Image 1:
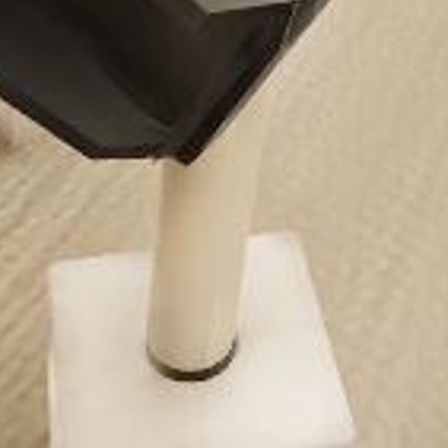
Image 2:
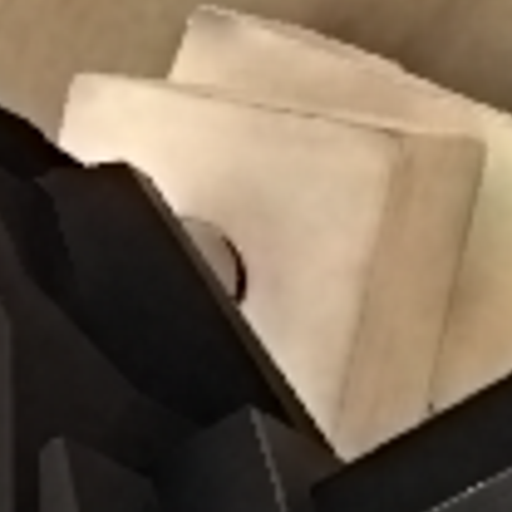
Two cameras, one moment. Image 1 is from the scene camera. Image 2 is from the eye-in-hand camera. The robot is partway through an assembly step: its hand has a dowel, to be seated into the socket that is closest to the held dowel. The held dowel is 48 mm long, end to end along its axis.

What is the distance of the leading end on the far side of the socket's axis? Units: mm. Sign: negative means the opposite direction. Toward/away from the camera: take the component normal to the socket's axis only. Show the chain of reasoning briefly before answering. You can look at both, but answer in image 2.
Image 2: leading end at (185, 277), socket at (189, 279)
Image 1: leading end at (189, 336), socket at (191, 343)
Let g be the gap along the axis, d the offset away from image 2's camera, and s the offset downward in image 2
s ≈ -0.2 mm
In image 2 it looks 0.3 mm out along the axis: 0.41 g + 0.91 d = 0.3
In image 1 it looks 0.8 mm out along the axis: 0.66 g + 0.41 d + 0.63 s = 0.8
Solving: g = 1.7 mm, d = -0.4 mm
Answer: -0.4
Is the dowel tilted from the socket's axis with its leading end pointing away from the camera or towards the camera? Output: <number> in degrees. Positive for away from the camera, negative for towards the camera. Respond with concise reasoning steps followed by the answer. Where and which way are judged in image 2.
If it were straight, the dowel would be seen about 24° from end-on
It's seen about 25° from end-on
Its rear end leans 25 - 24 = 1° away from the camera, so its leading end points towards the camera
Answer: -1
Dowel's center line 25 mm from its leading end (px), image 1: (209, 163)
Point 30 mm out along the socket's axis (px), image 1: (203, 123)
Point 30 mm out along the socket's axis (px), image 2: (2, 306)
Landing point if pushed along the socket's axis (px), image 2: (193, 276)
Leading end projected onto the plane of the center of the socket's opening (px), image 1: (189, 346)
